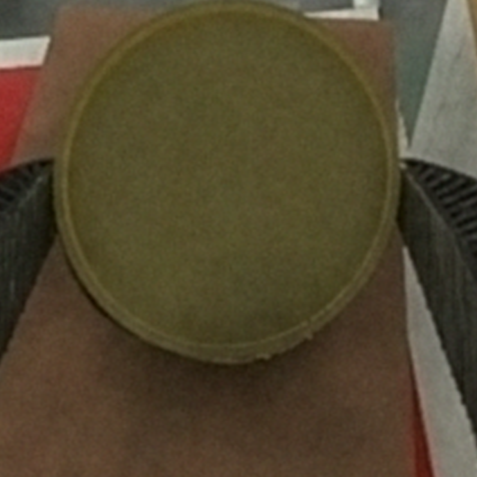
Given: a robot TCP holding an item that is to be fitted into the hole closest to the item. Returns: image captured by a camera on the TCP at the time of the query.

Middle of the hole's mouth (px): (197, 187)
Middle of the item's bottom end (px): (234, 194)
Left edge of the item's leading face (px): (91, 232)
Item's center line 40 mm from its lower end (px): (227, 154)
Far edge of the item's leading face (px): (204, 61)
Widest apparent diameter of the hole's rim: 291 px
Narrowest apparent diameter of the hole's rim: 269 px
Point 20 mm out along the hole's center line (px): (189, 156)
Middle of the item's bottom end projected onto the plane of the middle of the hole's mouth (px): (235, 204)
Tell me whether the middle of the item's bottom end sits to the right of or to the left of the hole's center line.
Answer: Right
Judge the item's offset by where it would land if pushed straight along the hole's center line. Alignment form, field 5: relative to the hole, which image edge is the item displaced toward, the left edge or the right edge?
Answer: Right edge
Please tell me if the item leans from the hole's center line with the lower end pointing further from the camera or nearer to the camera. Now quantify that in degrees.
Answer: Further, 10 degrees
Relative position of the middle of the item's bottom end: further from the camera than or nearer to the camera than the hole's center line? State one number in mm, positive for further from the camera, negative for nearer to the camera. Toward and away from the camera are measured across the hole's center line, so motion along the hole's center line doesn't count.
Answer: -7.4
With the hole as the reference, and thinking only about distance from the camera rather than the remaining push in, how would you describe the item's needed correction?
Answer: Further from the camera
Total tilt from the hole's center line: 10 degrees
